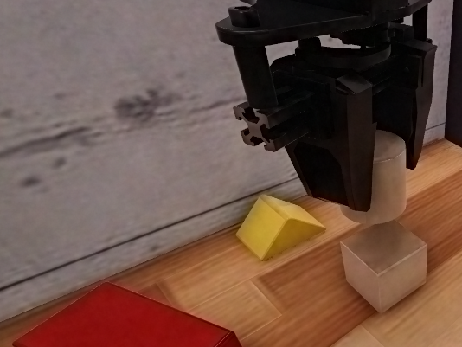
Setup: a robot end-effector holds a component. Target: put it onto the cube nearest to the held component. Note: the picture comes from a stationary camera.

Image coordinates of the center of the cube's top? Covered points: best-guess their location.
[384, 242]
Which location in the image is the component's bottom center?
[373, 204]
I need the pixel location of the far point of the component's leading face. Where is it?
[372, 186]
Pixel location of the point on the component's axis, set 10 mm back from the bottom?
[372, 185]
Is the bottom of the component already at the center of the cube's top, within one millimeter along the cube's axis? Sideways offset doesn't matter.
No
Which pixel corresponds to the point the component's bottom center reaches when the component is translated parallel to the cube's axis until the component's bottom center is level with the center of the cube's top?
[376, 236]
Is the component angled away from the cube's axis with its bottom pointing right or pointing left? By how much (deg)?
0 deg
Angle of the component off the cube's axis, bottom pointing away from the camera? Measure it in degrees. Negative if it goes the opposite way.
-1
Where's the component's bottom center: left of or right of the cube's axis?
Left
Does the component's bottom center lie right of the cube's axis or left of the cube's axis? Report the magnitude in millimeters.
3.5 mm left
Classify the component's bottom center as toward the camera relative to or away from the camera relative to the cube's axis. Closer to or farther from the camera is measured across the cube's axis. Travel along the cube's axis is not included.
Away
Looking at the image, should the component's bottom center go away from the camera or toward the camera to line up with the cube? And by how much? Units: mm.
4.7 mm toward
